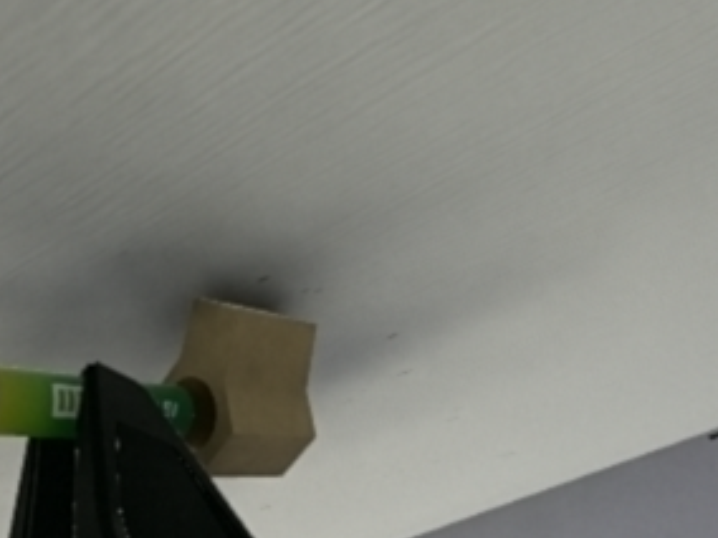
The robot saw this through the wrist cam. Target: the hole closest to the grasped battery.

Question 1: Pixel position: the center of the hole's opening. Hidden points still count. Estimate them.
(189, 413)
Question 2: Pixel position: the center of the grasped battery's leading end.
(178, 412)
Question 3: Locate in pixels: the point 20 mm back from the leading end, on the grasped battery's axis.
(100, 407)
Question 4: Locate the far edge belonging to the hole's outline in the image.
(164, 412)
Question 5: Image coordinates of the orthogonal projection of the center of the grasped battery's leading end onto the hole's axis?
(176, 413)
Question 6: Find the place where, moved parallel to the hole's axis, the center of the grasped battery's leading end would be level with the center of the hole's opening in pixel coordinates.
(191, 413)
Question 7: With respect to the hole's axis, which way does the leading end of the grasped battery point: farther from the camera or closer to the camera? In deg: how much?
5 deg farther
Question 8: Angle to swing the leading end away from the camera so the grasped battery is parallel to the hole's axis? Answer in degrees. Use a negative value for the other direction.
-5
